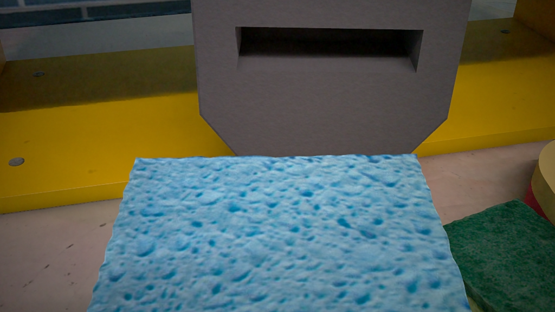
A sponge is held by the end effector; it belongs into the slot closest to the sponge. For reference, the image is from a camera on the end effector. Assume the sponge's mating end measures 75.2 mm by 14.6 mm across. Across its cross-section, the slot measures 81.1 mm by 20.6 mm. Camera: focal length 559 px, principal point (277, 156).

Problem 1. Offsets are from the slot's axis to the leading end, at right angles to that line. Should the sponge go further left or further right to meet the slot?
right
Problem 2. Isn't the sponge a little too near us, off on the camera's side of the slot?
Yes
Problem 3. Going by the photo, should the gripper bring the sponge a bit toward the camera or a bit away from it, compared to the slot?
A bit away from the camera, 11 mm.
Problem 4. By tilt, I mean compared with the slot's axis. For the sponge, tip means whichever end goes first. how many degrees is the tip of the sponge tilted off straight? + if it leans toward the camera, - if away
+3°
